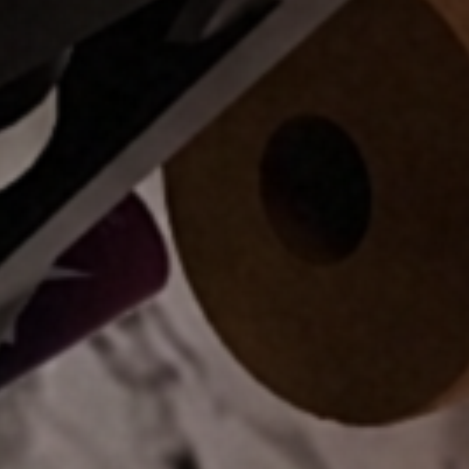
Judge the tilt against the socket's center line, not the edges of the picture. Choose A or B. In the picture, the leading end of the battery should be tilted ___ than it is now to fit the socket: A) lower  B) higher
A
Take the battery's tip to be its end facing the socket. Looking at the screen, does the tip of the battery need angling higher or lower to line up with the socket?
Lower
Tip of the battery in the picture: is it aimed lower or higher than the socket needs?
higher
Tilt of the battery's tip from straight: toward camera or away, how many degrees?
Toward, 9°
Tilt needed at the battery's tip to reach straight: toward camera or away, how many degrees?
Away, 9°
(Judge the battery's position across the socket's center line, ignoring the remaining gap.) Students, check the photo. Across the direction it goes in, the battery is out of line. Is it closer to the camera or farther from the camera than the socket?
Closer
